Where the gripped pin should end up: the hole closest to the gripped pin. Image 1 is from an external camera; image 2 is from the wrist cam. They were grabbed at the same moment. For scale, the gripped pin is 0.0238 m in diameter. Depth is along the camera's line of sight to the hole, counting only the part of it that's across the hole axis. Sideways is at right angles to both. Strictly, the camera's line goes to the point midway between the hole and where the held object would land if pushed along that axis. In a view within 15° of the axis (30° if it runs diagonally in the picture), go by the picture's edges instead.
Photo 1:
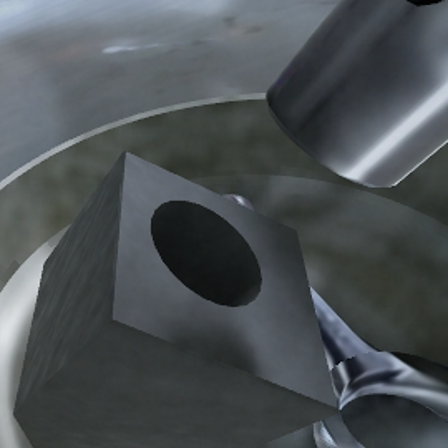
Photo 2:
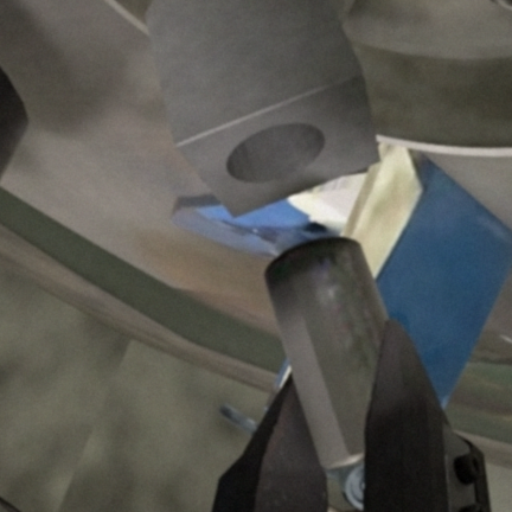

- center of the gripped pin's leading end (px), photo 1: x=326, y=138
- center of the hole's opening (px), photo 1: x=207, y=250
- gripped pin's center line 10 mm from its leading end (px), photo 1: x=380, y=83
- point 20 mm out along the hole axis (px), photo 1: x=280, y=183
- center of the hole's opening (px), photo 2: x=276, y=154
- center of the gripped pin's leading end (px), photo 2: x=312, y=260
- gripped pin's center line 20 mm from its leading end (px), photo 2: x=338, y=338
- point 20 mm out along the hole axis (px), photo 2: x=300, y=222
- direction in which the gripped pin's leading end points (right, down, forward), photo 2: [-0.30, -0.79, 0.54]
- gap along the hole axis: 30 mm
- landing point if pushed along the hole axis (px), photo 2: x=275, y=154
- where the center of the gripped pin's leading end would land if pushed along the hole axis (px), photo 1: x=206, y=248

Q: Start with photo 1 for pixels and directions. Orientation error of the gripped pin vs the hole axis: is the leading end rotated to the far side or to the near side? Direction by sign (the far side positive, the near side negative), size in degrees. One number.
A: -3

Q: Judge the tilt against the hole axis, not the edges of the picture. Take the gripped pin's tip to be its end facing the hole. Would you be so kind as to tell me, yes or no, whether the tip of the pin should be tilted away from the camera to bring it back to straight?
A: Yes

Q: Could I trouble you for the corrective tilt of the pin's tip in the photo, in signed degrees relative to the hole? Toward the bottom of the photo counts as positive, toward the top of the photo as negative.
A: -3°

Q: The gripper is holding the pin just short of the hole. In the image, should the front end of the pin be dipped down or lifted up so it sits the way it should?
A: up
